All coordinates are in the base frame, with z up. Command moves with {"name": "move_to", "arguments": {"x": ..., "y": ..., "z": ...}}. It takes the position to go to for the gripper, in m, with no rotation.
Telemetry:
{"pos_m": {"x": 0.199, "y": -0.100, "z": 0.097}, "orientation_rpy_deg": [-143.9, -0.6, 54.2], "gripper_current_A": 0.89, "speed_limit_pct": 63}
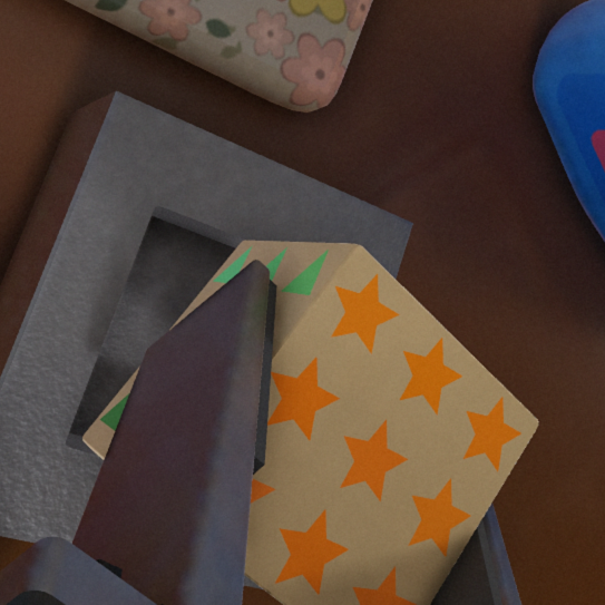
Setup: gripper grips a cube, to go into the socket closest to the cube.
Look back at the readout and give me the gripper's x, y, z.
{"x": 0.199, "y": -0.100, "z": 0.097}
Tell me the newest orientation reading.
[-143.9, -0.6, 54.2]
